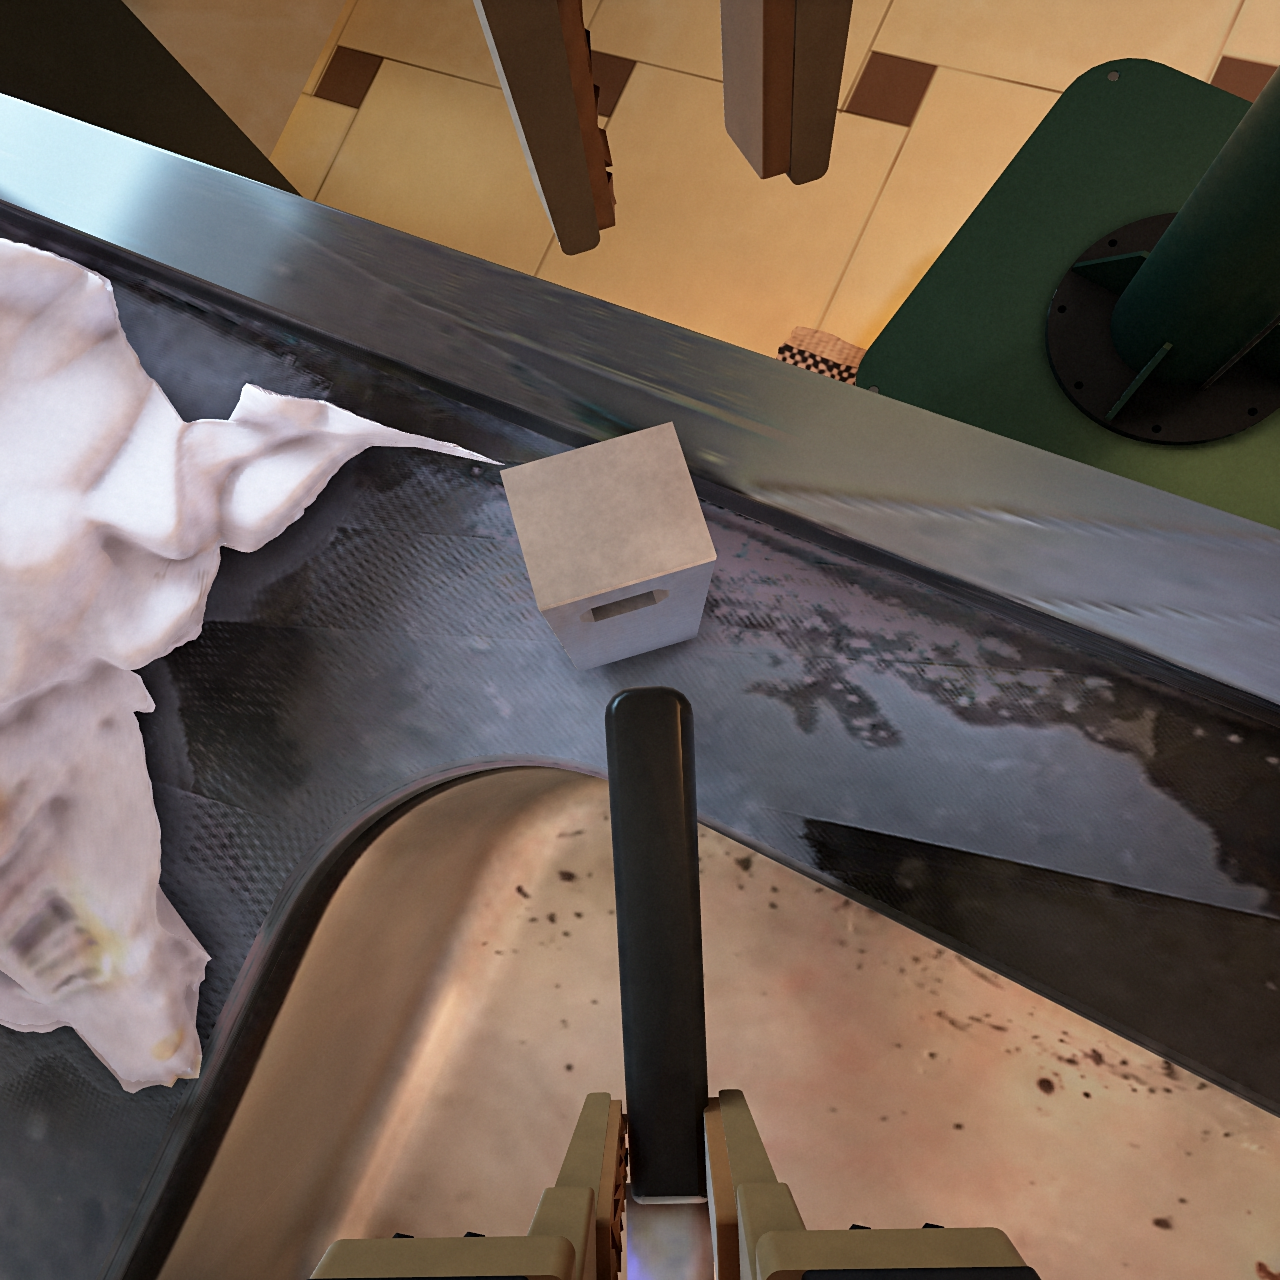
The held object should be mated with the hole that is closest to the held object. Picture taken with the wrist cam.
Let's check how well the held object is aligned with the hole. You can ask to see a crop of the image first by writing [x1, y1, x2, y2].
[480, 520, 950, 990]
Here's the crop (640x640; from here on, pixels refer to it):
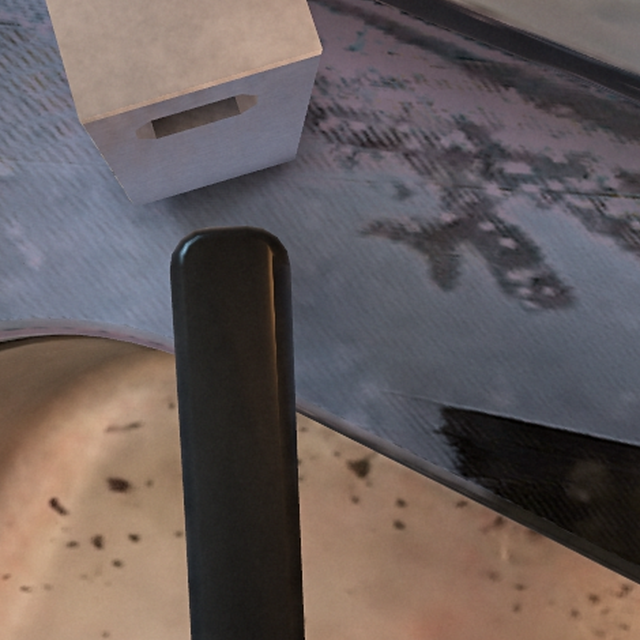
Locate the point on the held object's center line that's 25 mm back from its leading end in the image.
(235, 400)
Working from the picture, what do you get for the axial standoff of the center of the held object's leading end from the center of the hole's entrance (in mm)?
18
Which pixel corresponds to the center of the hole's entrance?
(197, 117)
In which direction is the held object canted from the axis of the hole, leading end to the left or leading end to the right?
Right
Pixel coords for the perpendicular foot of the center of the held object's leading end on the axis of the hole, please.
(230, 227)
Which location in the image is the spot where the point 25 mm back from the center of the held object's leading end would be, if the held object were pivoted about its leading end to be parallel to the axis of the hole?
(276, 393)
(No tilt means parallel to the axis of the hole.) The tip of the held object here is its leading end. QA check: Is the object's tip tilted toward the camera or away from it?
The tip is tilted 4° away from the camera.
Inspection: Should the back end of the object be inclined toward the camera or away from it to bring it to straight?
The back end should be inclined 4° away from the camera.
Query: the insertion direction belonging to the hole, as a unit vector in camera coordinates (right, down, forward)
[-0.29, -0.94, 0.19]
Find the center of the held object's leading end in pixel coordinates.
(227, 229)
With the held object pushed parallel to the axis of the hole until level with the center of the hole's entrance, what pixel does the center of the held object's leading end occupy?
(194, 119)
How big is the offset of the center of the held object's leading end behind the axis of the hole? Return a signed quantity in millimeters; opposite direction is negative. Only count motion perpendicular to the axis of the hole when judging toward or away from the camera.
0
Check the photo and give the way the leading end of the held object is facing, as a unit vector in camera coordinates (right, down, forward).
[-0.04, -0.97, 0.26]
